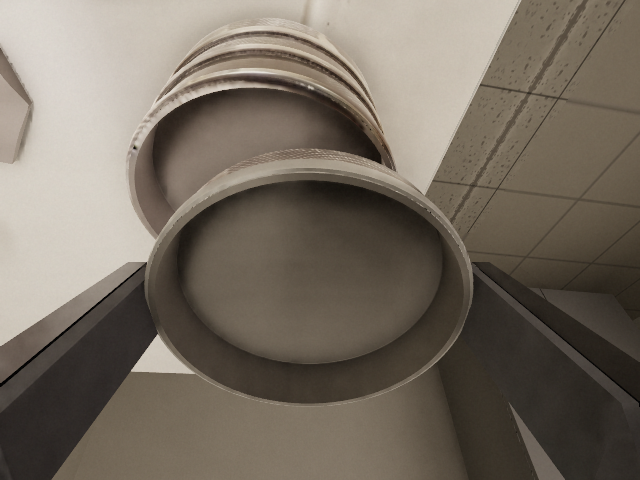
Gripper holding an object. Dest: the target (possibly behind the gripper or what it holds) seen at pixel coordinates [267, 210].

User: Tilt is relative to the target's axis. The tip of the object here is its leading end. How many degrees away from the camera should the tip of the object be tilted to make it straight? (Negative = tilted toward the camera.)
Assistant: -12.4°

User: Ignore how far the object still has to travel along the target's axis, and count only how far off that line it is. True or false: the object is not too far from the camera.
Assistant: False

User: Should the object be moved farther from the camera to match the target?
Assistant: No

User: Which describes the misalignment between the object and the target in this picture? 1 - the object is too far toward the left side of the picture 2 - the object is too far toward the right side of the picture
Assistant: 2

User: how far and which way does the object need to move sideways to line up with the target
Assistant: 12 mm left

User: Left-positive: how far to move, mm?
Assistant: 12 mm
